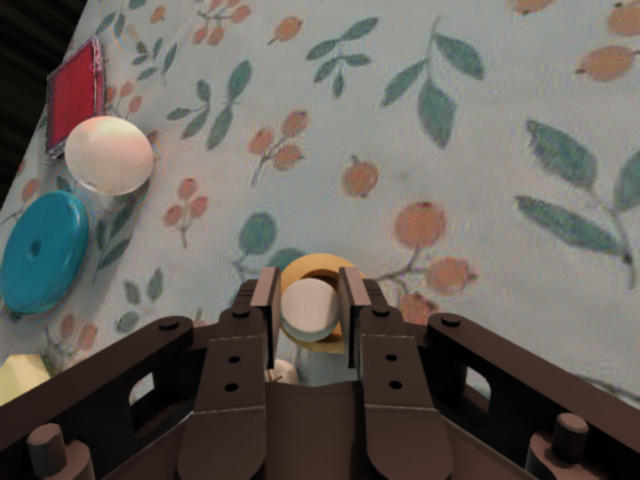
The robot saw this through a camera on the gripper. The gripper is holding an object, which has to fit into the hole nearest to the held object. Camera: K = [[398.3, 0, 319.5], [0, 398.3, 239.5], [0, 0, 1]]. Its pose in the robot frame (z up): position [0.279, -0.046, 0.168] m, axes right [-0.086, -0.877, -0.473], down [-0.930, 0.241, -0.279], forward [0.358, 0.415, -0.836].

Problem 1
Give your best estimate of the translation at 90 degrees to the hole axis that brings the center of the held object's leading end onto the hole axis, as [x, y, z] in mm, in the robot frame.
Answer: [9.9, -5.2, -6.4]

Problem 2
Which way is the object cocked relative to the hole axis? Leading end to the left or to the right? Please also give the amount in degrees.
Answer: 8 deg right

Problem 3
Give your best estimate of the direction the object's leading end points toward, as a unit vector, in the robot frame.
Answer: [-0.20, 0.49, -0.85]

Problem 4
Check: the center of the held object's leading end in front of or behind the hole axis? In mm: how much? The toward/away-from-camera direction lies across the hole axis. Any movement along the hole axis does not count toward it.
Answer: 13 mm in front

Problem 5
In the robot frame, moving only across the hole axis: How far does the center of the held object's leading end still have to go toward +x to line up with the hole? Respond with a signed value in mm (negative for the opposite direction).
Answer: 10

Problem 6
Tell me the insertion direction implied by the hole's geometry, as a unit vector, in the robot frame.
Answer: [-0.18, 0.61, -0.77]
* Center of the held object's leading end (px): (310, 314)
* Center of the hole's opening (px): (324, 295)
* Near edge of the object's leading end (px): (300, 341)
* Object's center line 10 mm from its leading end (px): (309, 304)
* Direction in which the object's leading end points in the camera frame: [-0.02, 0.54, 0.84]
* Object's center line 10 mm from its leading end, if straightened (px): (313, 304)
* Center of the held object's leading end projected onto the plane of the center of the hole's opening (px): (308, 318)
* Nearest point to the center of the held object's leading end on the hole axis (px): (326, 290)
